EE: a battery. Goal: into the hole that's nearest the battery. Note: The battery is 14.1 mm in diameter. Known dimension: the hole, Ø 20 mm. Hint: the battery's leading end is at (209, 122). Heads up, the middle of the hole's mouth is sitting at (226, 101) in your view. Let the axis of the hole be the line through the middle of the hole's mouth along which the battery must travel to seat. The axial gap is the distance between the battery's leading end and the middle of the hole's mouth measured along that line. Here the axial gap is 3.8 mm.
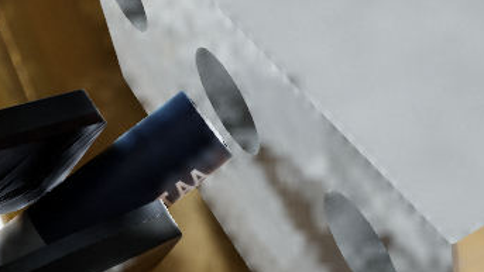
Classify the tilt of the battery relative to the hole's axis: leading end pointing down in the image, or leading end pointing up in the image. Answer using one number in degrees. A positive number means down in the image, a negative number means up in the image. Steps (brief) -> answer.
Leading end at (209, 122)
30 mm back along its center line: (65, 233)
If it were straight, that would be at (47, 209)
The difference has a component of 29.8 px down in the image
At about 6.19 px/mm, that's 29.8 / 6.19 = 4.8 mm
Its tail end leans asin(4.8 / 30) = 9° that way, so its leading end points up in the image
=> -9
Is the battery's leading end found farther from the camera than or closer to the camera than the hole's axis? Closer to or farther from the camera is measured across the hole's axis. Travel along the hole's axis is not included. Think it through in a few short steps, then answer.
Leading end at (209, 122), hole at (226, 101)
Gap along the axis ≈ 3.8 mm
Pushed straight in, it lands at (229, 111)
Its miss has a component of 2.5 px farther from the camera
Scale that way ≈ 1.57 px/mm
Offset = 2.5 / 1.57 = 1.6 mm
=> farther
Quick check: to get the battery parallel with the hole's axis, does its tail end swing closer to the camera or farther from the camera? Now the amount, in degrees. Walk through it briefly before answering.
If it were straight, the battery would be seen about 76° from end-on
It's seen about 92° from end-on
Its tail end leans 92 - 76 = 16° farther from the camera, so its leading end points closer to the camera
=> closer, 16 degrees
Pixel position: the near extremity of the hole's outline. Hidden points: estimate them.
(241, 93)
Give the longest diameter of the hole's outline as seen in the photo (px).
121 px
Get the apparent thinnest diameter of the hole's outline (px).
32 px
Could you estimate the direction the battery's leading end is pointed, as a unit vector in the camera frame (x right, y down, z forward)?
[0.79, -0.61, 0.00]
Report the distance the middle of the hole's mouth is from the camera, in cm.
21.1 cm
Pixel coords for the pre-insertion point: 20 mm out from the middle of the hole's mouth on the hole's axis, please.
(120, 158)
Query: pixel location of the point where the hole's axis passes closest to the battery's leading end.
(206, 112)
